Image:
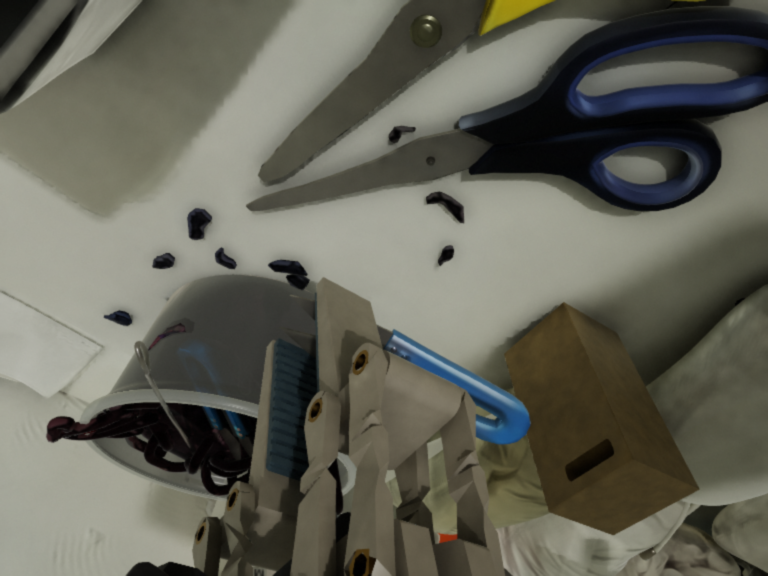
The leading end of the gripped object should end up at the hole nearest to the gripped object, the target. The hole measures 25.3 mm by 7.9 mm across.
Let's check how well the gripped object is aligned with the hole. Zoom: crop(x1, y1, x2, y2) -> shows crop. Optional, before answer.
crop(460, 340, 680, 560)
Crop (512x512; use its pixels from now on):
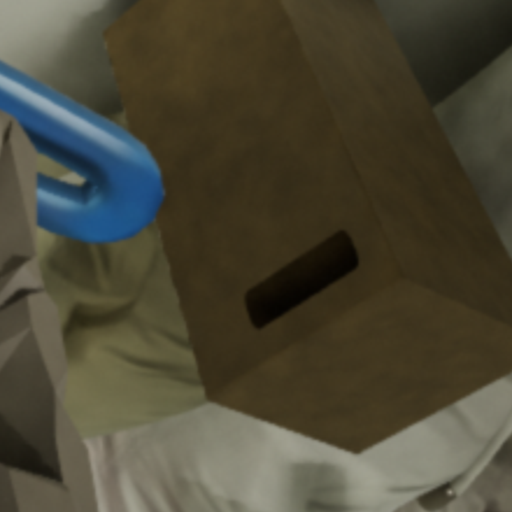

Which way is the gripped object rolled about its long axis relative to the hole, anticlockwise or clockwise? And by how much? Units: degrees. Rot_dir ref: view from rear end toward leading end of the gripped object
11 deg anticlockwise

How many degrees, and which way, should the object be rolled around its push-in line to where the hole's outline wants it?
11° clockwise.

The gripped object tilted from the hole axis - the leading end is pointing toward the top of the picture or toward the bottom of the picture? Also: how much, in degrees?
4 deg down

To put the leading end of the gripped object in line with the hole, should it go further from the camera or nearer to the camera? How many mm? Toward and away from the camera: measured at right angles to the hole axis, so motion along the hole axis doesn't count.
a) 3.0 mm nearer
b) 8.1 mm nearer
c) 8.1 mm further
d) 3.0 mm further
a

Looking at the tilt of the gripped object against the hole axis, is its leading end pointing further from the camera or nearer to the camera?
Nearer

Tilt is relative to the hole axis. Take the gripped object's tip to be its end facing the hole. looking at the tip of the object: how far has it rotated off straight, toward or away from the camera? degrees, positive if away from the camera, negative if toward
-10°

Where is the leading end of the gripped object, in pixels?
[150, 214]

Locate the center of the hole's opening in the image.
[299, 280]

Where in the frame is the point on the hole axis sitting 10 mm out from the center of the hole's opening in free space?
[261, 263]

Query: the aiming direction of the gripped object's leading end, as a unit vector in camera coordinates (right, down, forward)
[0.85, 0.47, 0.21]

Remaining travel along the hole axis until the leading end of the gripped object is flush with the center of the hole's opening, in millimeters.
34.5 mm

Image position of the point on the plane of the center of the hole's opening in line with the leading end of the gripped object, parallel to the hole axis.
[287, 273]

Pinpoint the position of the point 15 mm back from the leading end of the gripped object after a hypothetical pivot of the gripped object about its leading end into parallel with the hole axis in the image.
[85, 186]
